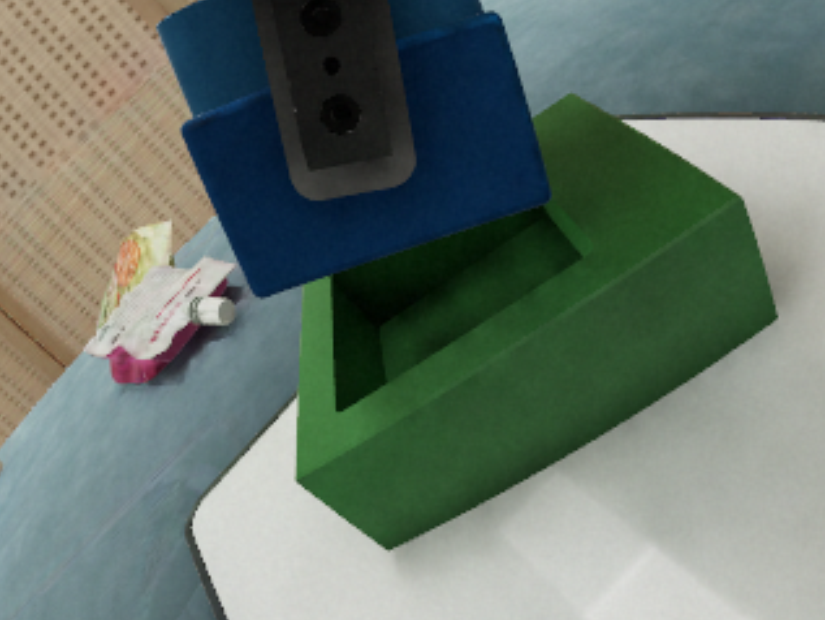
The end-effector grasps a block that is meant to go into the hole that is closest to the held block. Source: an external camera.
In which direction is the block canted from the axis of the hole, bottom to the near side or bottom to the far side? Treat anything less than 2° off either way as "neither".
near side
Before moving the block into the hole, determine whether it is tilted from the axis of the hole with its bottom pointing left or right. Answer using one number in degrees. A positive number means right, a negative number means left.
-18
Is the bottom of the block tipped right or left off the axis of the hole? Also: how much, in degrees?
18° left
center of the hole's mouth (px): (435, 263)
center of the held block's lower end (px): (394, 209)
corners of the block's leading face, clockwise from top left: (288, 216), (490, 147), (556, 203), (255, 304)
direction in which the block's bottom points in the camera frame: [0.33, 0.84, 0.43]
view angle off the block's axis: 74°
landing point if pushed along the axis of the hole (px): (436, 262)
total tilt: 19°
